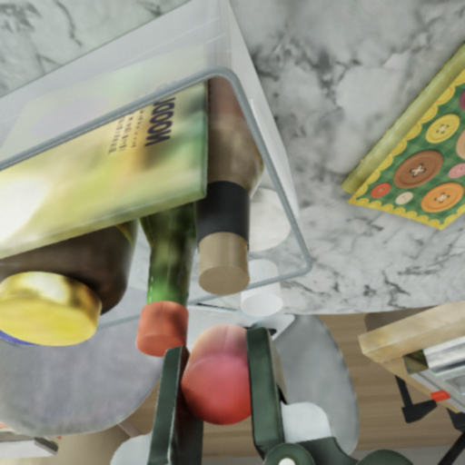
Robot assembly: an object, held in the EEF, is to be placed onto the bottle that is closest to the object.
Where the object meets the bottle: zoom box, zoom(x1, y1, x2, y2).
zoom(100, 230, 330, 460)
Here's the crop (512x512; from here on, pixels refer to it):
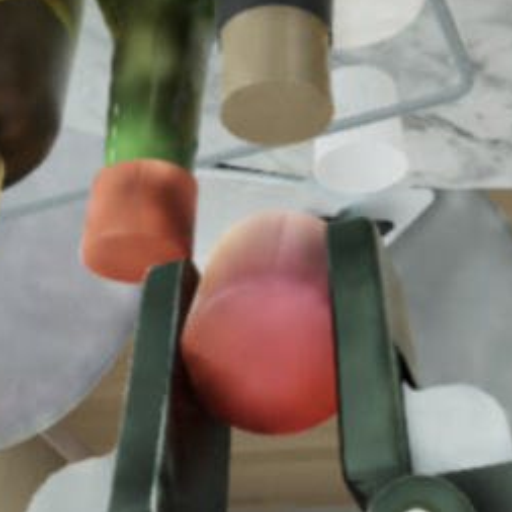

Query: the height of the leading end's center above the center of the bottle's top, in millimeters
31.8

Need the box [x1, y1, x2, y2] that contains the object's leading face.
[205, 208, 362, 349]

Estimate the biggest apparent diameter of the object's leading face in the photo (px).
158

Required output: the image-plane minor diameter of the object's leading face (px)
140

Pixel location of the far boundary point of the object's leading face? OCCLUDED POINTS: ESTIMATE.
[280, 349]

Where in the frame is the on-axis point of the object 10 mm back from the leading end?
[278, 320]

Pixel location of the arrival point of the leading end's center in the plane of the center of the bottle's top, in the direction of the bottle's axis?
[280, 113]

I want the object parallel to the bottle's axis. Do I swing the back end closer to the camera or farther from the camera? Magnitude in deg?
32° farther

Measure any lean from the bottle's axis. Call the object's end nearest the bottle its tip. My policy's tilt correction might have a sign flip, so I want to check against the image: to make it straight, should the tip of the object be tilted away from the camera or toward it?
The tip should be tilted toward the camera.

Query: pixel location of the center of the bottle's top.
[276, 114]

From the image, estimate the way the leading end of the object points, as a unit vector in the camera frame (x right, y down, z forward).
[0.06, -0.26, 0.96]

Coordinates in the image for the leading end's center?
[283, 280]

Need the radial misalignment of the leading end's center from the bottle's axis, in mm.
0.7
